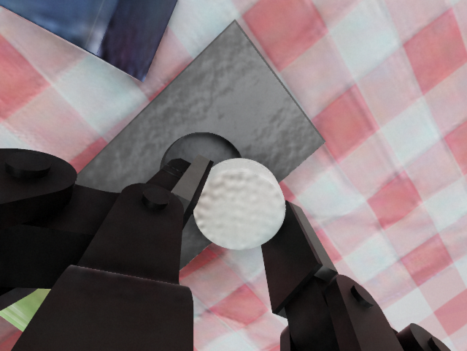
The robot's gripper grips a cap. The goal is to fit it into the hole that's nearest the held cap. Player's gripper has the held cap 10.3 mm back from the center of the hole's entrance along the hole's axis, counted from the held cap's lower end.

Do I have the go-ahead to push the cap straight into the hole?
No. Tilt the cap's rear end 8° to the right and 6° nearer to the camera, pivoting on its leading end. Move the cap 14.1 mm to the left and 10.0 mm nearer to the camera. Then push it straight in.
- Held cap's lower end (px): [238, 197]
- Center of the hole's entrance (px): [203, 175]
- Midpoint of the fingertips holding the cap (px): [238, 206]
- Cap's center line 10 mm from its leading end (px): [239, 208]
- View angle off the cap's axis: 26°
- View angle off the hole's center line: 13°
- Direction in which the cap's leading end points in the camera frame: [0.01, -0.34, 0.94]
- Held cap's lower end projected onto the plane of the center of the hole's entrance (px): [236, 190]
